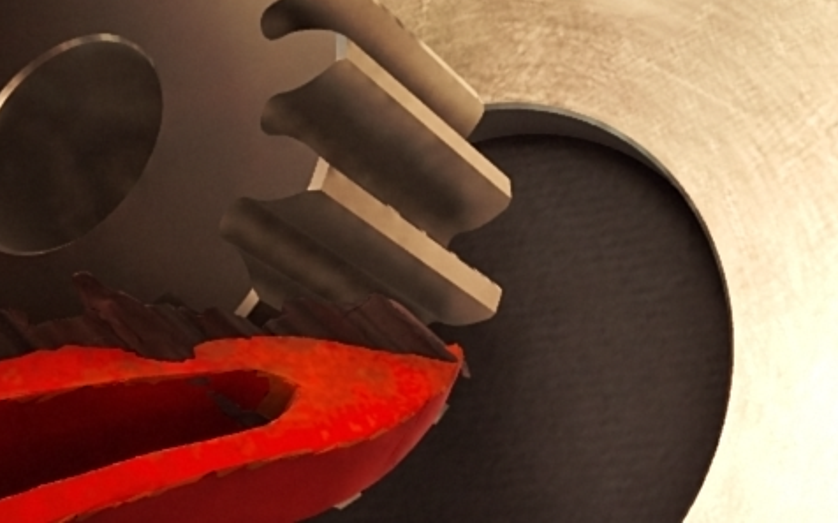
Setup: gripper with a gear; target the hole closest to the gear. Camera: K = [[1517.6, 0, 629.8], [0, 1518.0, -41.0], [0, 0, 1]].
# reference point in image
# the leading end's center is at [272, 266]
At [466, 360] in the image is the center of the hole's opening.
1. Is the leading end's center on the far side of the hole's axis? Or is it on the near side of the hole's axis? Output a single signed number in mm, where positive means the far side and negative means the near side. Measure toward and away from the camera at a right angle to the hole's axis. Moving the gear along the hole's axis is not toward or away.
5

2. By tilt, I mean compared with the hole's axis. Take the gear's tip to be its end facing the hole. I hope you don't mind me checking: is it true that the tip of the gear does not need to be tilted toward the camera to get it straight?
Yes

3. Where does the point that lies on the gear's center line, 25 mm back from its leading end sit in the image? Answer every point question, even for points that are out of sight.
[65, 142]

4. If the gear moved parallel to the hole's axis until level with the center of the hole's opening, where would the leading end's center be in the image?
[416, 345]
